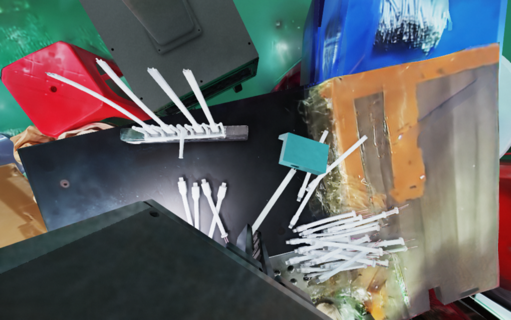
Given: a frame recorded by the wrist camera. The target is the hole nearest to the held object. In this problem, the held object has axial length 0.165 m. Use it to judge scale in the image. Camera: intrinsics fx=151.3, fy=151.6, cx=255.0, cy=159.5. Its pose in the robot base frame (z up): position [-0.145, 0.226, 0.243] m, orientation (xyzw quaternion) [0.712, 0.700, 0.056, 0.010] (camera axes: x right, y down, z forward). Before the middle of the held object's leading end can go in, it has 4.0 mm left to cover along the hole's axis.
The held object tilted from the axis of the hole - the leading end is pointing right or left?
right

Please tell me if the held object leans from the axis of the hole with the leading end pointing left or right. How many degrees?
right, 22.0 deg

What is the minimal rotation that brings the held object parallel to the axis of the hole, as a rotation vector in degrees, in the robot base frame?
[-11, -11, 17]

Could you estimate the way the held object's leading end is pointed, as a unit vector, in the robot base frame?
[-0.81, 0.58, -0.11]

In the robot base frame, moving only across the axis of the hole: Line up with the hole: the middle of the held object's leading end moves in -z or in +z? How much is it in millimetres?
Unclear from this view: somewhere between 6.0 mm -z and 6.0 mm +z. I'd look again from closer, or from another side.

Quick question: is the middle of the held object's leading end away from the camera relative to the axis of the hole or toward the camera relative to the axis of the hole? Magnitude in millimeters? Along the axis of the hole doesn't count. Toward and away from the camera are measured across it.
Hard to tell from this view: somewhere between 19.0 mm toward and 2.0 mm toward. A closer look or another angle would help.

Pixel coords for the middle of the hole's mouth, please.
(294,166)

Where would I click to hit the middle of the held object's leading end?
(294,168)

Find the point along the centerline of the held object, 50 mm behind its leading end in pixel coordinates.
(272,203)

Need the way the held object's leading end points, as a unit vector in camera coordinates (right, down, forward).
[0.56, -0.83, 0.08]

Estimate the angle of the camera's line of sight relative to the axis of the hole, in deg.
71.6 deg

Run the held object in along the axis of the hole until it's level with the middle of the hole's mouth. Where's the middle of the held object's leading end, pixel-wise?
(295,165)
